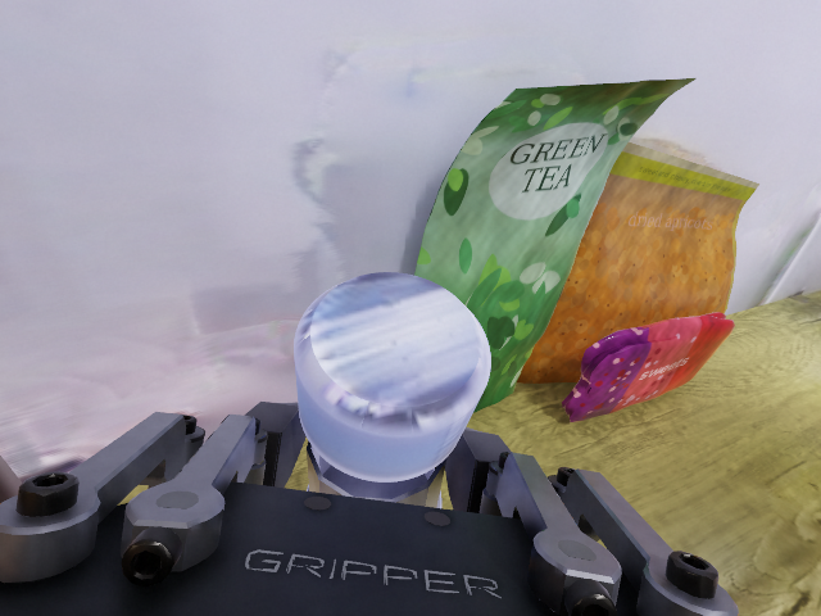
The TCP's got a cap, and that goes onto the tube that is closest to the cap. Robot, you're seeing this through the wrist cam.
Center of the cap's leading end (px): [383, 401]
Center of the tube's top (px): [378, 438]
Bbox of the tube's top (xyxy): [307, 389, 447, 503]
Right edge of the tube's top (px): [447, 443]
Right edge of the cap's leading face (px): [463, 409]
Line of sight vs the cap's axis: 30°
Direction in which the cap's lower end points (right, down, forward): [-0.15, 0.66, 0.73]
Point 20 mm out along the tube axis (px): [381, 395]
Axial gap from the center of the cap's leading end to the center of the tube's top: 15.3 mm
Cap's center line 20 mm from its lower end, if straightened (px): [387, 352]
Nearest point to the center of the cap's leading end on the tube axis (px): [380, 406]
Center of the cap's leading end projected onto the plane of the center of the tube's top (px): [381, 433]

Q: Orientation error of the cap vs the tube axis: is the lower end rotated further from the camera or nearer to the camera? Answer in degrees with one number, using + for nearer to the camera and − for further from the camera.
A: -13

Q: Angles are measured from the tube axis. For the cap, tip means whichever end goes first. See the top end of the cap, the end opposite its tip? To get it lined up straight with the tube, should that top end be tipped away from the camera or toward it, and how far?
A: Away from the camera, 13 degrees.

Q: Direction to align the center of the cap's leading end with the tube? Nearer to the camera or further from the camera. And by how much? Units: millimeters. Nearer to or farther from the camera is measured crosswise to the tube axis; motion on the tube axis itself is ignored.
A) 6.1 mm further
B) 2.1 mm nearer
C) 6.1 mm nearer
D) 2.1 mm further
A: B

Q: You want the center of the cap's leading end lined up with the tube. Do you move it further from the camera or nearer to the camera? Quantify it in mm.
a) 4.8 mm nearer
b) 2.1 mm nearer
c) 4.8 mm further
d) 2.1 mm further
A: b

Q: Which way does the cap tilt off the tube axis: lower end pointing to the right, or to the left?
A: Left

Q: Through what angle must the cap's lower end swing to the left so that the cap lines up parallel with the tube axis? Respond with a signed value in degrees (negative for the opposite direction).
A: -4
